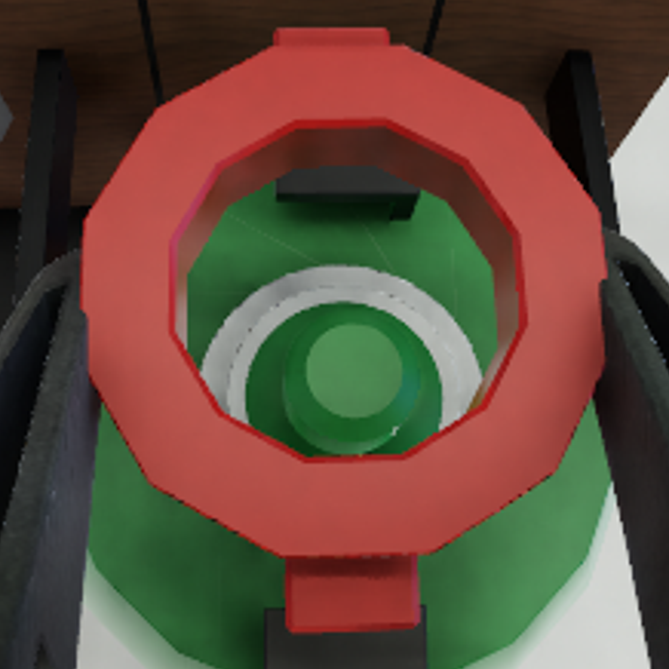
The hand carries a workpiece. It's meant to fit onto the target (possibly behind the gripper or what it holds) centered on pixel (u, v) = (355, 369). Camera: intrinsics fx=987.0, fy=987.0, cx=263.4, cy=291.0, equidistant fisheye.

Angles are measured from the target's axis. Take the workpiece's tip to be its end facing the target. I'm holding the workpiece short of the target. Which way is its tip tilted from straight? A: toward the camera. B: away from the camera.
B
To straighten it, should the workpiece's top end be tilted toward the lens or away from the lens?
Away from the lens, 3 degrees.
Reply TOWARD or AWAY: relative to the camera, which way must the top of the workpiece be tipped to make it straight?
AWAY
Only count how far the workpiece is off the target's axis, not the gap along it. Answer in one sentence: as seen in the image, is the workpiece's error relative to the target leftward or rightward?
Its error is leftward.
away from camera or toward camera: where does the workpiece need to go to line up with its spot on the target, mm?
toward camera, 2.1 mm
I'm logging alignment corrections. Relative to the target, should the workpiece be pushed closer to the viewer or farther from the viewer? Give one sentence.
It should be pushed closer to the viewer.
